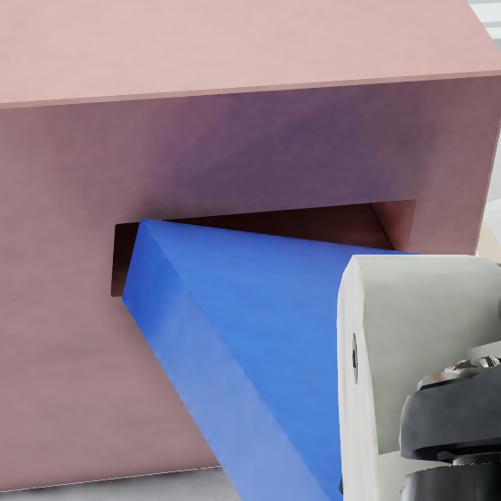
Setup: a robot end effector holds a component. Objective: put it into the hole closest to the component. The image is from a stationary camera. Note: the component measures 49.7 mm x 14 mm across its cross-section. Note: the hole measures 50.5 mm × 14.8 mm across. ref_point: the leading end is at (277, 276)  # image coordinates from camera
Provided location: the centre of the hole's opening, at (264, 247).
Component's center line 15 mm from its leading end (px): (307, 314)
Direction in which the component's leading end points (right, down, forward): [-0.29, -0.36, 0.89]
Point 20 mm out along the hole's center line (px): (298, 325)
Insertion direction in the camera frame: [-0.26, -0.59, 0.77]
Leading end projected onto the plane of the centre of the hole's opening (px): (265, 249)
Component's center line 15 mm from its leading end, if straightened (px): (303, 335)
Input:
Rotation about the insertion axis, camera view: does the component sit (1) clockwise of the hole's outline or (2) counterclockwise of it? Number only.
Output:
1
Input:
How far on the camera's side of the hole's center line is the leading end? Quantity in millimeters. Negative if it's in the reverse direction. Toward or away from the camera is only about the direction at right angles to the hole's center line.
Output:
-0.5
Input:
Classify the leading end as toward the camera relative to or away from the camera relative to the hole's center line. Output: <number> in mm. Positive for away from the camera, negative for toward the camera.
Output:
0.5
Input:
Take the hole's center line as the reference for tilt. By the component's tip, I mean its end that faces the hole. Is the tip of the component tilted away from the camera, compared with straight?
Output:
Yes
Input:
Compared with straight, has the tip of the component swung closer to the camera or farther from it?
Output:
farther
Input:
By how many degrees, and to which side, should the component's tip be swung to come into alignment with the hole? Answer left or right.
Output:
7 degrees, right
